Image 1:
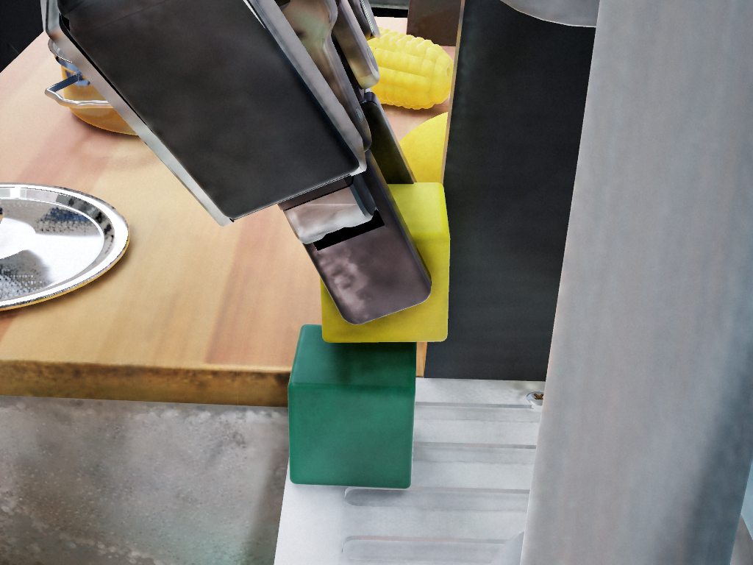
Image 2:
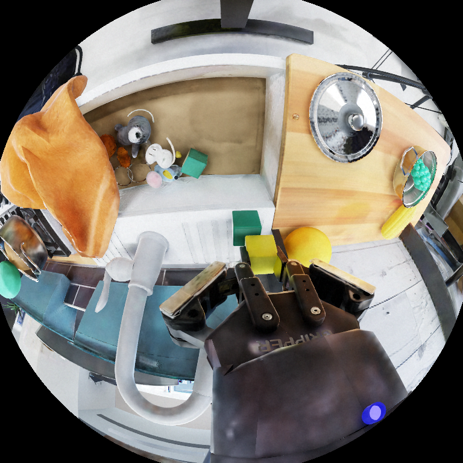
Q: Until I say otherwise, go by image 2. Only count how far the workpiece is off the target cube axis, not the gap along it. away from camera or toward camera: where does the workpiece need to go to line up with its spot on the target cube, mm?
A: toward camera, 8.7 mm
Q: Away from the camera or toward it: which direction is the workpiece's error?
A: Away from the camera.
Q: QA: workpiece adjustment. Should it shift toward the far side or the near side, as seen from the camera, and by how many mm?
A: Near side, 8.7 mm
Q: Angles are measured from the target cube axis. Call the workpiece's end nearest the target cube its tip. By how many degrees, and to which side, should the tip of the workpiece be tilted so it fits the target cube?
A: 2° to the left
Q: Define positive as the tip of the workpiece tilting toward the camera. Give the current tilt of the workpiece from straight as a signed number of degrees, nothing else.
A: -4
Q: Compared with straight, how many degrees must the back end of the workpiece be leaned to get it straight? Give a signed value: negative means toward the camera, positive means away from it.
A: +4°
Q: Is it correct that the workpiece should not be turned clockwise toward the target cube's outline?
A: No
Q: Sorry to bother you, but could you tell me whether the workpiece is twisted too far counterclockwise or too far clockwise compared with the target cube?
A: Counterclockwise
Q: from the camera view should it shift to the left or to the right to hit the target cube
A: to the left
